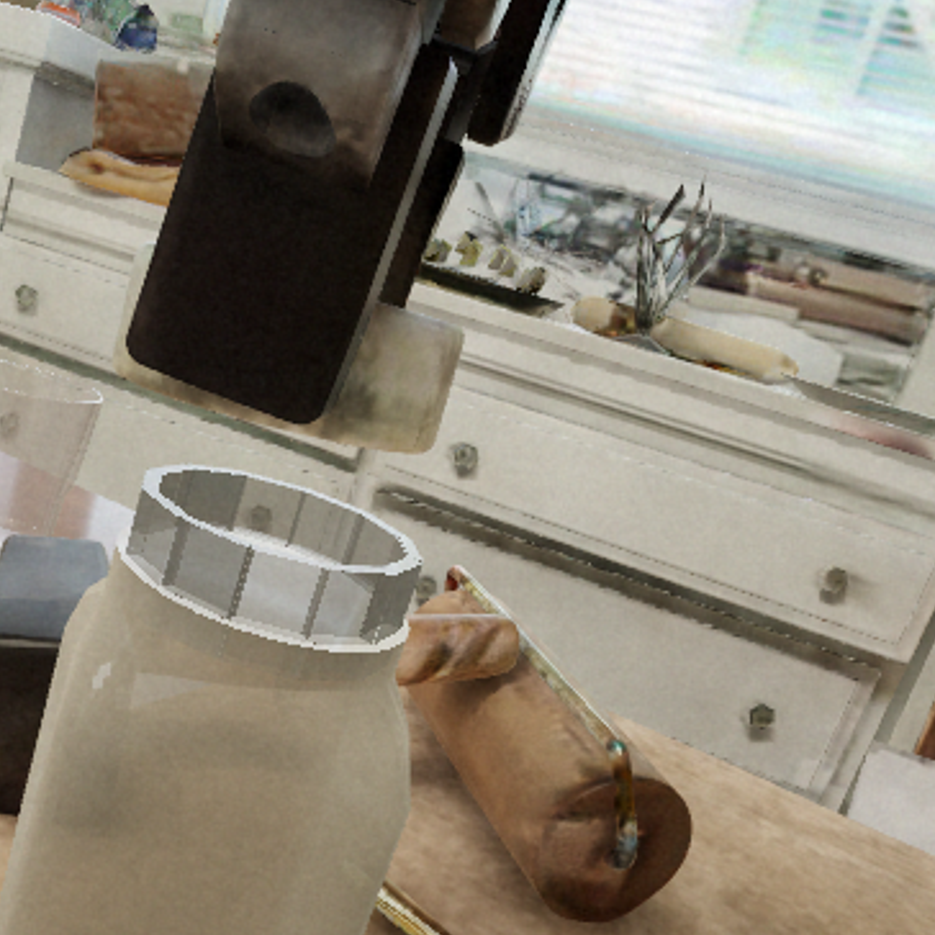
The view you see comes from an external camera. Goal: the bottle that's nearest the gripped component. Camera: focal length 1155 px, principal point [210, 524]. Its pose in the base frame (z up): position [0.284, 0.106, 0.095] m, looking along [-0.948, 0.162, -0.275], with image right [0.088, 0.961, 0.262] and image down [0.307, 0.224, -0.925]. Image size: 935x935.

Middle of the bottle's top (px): [282, 514]
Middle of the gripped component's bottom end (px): [268, 410]
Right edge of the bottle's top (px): [422, 555]
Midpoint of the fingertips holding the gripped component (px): [257, 397]
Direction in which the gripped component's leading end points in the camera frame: [-0.24, 0.95, 0.19]
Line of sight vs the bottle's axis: 75 deg
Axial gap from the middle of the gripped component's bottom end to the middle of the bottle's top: 11 mm
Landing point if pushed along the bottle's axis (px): [244, 494]
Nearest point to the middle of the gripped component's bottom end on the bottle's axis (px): [308, 428]
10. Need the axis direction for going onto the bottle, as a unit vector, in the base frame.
[0.00, 0.00, -1.00]
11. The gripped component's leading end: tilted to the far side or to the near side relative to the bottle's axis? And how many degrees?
Near side, 5 deg
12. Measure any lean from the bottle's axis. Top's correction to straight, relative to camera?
5° toward the camera.
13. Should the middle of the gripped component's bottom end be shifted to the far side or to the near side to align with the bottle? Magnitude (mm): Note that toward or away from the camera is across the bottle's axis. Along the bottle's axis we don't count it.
Near side, 4 mm
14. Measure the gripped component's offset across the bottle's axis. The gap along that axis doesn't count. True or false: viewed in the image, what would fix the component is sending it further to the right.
True
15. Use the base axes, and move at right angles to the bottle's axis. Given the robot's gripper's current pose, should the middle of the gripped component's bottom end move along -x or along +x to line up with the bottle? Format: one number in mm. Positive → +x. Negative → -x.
+5
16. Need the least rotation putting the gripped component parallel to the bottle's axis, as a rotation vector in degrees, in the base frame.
[-1, 5, 0]
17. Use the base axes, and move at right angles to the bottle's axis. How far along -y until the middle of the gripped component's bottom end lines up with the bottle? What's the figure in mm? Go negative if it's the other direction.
-4
